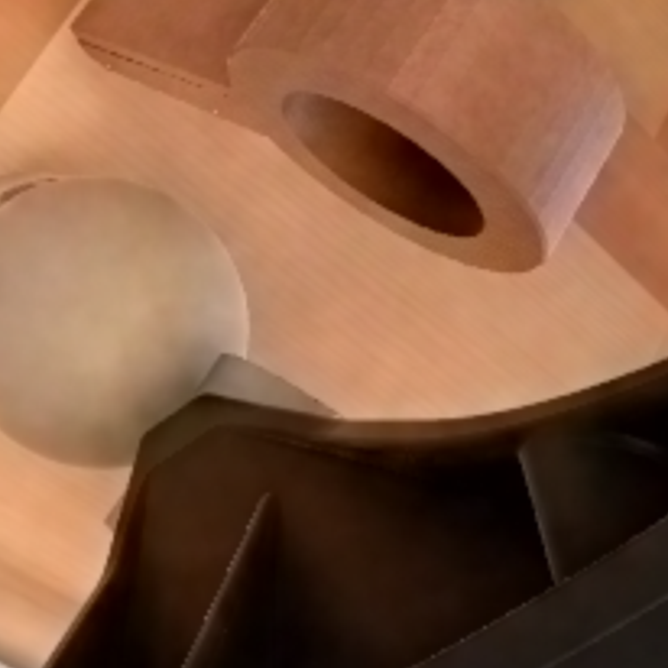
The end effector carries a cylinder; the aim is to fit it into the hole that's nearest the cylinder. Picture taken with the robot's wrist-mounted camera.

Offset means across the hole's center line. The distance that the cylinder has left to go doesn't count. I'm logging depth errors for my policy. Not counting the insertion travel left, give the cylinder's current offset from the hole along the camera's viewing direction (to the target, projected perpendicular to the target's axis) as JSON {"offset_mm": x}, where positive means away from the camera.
{"offset_mm": 7.2}
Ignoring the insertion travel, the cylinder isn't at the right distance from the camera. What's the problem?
It's too far from the camera.
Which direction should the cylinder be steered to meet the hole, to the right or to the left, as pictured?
It should be steered to the left.
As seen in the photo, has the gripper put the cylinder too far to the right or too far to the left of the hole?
It has put it too far to the right.
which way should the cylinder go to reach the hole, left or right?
left
